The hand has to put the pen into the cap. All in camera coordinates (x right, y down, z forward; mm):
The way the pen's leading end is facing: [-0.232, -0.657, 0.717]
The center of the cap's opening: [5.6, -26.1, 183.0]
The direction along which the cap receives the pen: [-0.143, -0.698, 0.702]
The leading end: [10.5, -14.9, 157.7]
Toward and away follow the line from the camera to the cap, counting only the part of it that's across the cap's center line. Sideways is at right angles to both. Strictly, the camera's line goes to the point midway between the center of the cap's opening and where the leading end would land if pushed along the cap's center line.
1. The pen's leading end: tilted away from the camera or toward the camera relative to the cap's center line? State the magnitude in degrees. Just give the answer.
Away, 1°
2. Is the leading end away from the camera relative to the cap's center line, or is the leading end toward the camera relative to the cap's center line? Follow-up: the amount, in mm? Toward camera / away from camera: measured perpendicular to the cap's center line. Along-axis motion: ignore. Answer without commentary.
Toward, 9.3 mm
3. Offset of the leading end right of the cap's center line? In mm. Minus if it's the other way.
3.6
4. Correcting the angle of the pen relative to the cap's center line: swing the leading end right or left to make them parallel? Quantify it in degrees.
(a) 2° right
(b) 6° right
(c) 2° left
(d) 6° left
b
